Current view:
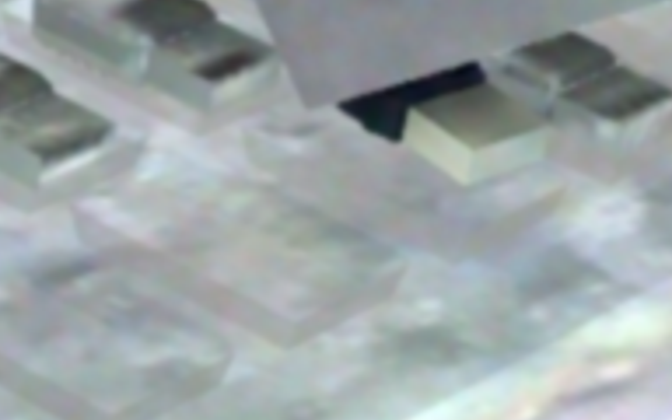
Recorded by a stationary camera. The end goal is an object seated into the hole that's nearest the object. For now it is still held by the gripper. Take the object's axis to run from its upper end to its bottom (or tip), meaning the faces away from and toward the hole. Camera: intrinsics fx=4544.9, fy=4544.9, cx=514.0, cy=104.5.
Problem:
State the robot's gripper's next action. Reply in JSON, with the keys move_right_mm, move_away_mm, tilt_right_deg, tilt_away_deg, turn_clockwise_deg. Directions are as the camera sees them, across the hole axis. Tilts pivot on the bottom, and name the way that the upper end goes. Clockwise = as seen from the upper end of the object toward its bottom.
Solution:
{"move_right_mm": -0.6, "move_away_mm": 7.8, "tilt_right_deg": -6, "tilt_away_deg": 2, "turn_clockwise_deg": -5}

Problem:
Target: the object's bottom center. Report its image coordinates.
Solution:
(411, 119)

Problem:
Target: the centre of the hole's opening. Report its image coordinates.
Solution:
(402, 150)

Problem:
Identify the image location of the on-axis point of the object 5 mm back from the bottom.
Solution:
(419, 80)

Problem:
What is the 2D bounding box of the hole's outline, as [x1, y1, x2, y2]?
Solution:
[230, 69, 576, 236]

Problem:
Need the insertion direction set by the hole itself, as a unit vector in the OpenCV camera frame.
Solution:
[-0.09, 0.88, 0.46]

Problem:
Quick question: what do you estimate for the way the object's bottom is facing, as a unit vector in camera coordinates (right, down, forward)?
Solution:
[-0.20, 0.85, 0.48]

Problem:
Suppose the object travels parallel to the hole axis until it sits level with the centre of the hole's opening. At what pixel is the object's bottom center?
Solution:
(405, 184)
